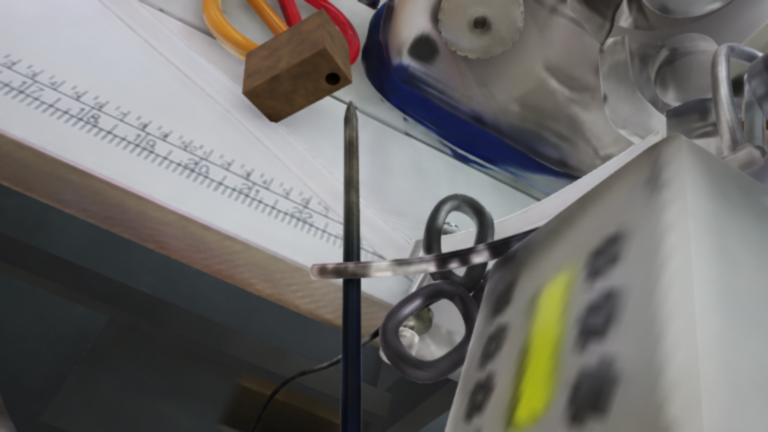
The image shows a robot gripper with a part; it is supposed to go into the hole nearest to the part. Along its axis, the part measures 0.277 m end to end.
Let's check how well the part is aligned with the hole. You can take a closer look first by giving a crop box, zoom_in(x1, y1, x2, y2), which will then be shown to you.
zoom_in(270, 20, 400, 150)
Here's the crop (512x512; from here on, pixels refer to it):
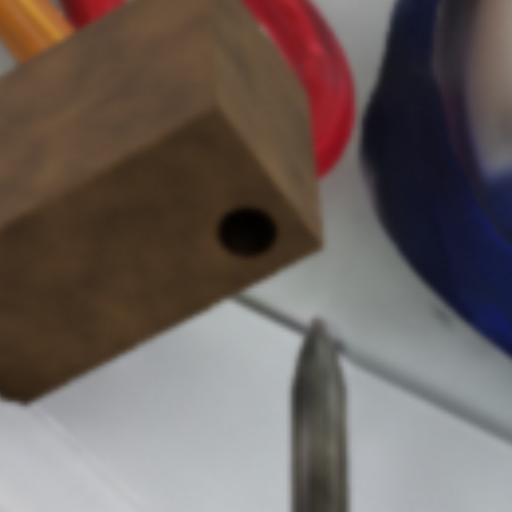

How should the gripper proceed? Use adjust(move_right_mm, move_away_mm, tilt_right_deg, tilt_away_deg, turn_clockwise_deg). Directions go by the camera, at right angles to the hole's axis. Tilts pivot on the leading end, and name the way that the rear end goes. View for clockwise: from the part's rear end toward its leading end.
adjust(-7.6, 2.7, 4, -2, 0)
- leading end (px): (318, 320)
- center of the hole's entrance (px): (247, 232)
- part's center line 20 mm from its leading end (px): (316, 443)
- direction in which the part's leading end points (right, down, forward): [-0.03, -0.81, 0.59]

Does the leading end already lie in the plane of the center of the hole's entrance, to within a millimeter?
no
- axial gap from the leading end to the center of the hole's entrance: 21.3 mm
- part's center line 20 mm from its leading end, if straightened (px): (330, 437)
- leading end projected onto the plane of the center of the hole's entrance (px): (307, 209)
